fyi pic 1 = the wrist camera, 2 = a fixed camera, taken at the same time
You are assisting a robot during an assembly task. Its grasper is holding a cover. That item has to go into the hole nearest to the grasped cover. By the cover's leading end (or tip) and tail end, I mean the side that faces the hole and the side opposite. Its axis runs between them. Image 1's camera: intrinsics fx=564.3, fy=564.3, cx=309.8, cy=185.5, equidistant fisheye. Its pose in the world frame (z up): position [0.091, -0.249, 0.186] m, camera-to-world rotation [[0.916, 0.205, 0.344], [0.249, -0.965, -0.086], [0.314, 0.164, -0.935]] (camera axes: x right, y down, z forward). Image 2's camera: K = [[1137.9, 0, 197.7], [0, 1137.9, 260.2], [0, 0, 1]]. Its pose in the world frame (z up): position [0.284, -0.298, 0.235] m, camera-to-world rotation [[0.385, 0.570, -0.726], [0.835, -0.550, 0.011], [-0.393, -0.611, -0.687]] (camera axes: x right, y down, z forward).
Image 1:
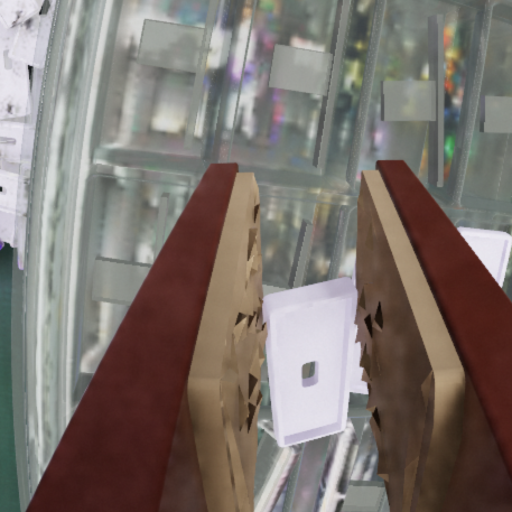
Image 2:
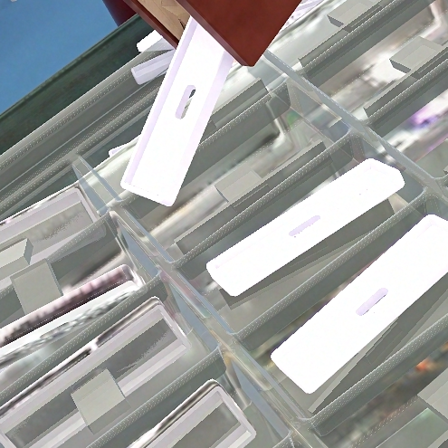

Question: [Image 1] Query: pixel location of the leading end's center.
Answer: (306, 366)
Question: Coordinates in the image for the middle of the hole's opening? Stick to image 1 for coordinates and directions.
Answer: (267, 311)
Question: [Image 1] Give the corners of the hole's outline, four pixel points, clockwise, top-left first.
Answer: (224, 190), (342, 204), (304, 410), (196, 409)
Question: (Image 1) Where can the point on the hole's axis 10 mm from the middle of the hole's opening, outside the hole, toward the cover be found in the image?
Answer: (282, 334)
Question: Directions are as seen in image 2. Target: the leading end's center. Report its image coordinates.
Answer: (191, 105)
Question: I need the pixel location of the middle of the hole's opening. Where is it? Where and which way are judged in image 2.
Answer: (233, 168)
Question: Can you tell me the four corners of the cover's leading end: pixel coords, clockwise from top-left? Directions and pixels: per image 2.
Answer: (208, 5), (255, 15), (173, 208), (130, 191)
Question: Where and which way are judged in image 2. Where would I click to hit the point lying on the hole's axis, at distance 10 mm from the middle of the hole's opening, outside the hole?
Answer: (212, 131)
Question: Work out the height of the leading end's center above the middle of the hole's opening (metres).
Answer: 0.0189 m
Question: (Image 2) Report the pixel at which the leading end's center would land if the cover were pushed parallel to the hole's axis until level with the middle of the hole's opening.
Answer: (231, 176)
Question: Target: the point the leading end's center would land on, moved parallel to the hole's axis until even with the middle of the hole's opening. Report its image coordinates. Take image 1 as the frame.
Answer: (274, 318)
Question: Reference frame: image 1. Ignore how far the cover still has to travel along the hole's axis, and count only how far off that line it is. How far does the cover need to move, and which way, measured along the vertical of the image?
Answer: 1.6 mm toward the top
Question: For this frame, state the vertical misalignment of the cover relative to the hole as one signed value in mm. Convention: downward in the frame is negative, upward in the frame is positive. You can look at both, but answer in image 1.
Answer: -1.6 mm
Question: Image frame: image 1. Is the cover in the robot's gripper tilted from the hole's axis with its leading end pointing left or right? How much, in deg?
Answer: Left, 1°
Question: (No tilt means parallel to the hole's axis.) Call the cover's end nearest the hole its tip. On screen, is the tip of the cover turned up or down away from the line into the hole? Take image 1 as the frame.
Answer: up
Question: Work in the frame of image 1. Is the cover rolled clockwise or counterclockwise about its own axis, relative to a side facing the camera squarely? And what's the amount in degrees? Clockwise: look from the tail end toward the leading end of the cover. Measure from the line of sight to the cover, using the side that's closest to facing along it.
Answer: Clockwise, 12°
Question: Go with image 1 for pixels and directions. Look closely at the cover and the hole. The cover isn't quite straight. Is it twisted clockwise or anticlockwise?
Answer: anticlockwise
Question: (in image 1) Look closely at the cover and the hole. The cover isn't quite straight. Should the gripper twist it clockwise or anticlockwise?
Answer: clockwise
